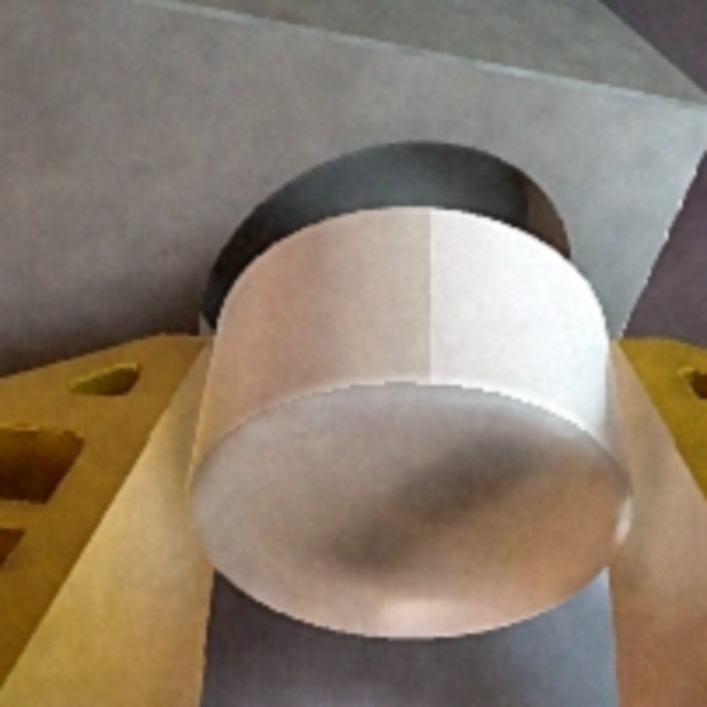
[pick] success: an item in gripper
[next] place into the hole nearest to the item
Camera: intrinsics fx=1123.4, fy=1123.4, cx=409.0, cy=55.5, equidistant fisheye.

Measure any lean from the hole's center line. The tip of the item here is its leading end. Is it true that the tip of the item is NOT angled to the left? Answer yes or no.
yes
